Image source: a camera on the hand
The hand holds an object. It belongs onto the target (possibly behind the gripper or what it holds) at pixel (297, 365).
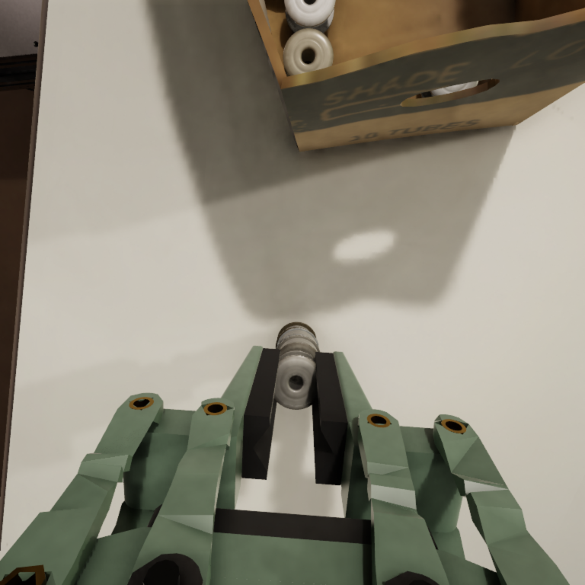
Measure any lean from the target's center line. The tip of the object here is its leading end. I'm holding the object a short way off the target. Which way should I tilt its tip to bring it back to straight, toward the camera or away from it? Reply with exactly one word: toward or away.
toward

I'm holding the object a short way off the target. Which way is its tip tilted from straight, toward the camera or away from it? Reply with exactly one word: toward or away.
away

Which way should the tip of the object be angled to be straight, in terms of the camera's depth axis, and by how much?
Toward the camera, 10°
